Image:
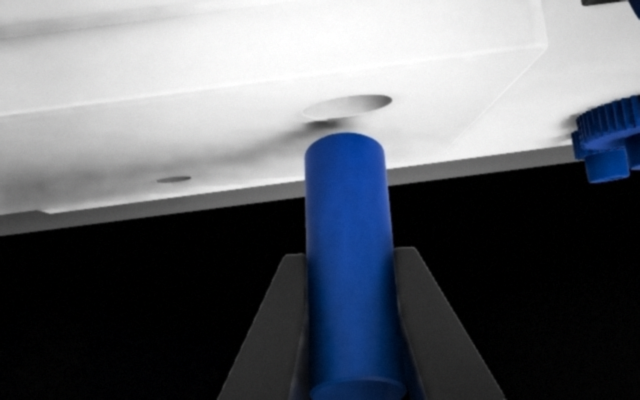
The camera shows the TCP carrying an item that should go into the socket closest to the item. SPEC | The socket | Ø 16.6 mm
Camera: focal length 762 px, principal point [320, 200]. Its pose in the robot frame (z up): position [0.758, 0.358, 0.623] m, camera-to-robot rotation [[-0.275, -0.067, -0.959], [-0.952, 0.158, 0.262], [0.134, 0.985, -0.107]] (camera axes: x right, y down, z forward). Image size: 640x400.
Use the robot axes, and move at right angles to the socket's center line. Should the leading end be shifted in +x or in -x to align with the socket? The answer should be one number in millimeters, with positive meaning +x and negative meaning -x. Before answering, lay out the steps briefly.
Move right ≈ 1.8 mm, along [-0.22, -0.98, 0.00]
Move away from the camera ≈ -11.3 mm, along [-0.98, 0.22, 0.00]
x: 1.8 × -0.22 + -11.3 × -0.98 = 10.7 mm
=> 10.7
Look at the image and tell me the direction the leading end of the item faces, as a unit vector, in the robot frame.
[-0.46, 0.04, -0.89]
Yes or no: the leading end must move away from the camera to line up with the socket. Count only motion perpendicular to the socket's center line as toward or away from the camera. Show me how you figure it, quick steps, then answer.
Leading end at [344, 155], socket at [347, 107]
Gap along the axis ≈ 7.1 mm
Pushed straight in, it lands at [339, 121]
Its miss has a component of 12.4 px away from the camera
Scale that way ≈ 1.09 px/mm
Offset = 12.4 / 1.09 = 11.4 mm
=> No
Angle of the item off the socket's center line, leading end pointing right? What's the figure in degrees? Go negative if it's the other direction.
4
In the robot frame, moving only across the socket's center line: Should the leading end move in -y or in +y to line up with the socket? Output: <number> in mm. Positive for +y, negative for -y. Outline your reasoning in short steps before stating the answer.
Move right ≈ 1.8 mm, along [-0.22, -0.98, 0.00]
Move away from the camera ≈ -11.3 mm, along [-0.98, 0.22, 0.00]
y: 1.8 × -0.98 + -11.3 × 0.22 = -4.2 mm
=> -4.2
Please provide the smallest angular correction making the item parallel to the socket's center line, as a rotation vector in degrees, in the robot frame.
[-2, -27, 0]
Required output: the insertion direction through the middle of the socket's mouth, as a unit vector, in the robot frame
[0.00, 0.00, -1.00]
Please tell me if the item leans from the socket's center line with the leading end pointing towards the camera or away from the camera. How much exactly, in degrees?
27 degrees away
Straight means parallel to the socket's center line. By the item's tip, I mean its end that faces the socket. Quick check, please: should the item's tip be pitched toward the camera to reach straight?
Yes
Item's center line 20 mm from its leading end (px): [349, 241]
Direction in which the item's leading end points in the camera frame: [-0.03, -0.84, 0.55]
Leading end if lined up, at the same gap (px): [352, 144]
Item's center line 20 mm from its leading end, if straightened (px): [358, 254]
